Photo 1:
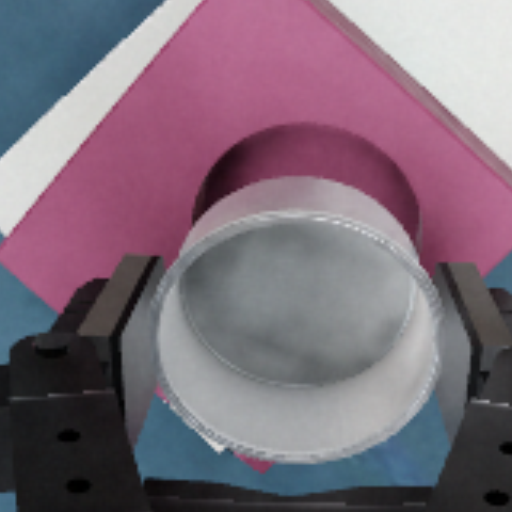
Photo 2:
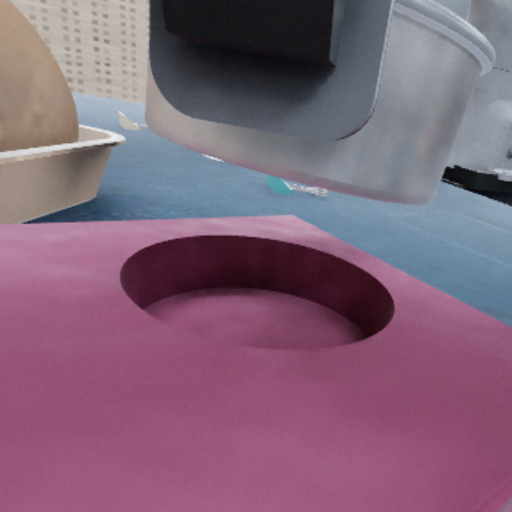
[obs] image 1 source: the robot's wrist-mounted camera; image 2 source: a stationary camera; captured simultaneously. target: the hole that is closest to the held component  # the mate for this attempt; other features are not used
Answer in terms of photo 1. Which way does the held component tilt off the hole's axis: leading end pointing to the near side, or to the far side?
near side
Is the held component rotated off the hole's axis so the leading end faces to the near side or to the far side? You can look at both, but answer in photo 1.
near side
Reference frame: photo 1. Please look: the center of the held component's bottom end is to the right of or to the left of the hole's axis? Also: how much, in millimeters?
right, 0.5 mm
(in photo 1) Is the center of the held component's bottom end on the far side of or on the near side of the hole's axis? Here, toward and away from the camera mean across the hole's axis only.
far side
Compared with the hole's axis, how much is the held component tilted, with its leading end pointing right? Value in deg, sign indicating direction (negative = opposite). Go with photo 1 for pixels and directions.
-5
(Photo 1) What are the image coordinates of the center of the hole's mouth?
(306, 235)
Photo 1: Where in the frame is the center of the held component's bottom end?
(297, 289)
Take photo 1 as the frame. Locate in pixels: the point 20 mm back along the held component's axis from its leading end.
(296, 344)
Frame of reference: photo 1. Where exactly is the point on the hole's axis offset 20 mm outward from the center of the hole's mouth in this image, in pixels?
(298, 273)
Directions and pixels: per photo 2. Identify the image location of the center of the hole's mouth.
(265, 279)
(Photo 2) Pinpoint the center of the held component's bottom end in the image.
(296, 164)
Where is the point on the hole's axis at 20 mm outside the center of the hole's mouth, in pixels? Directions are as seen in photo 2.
(279, 170)
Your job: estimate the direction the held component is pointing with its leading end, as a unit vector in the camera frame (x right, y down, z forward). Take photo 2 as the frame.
[-0.26, 0.89, 0.38]
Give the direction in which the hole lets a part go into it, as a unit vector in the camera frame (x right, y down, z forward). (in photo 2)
[-0.19, 0.88, 0.45]
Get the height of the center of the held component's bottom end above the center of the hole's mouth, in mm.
21.5 mm
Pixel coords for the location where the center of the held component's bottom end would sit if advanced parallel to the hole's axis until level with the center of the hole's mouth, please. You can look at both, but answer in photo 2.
(279, 282)
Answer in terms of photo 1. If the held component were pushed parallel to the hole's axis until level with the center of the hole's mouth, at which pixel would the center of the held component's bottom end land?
(306, 246)
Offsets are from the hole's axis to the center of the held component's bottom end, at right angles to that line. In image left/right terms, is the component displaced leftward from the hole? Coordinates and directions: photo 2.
No
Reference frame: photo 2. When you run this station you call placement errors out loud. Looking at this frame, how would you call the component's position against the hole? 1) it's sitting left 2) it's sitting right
2
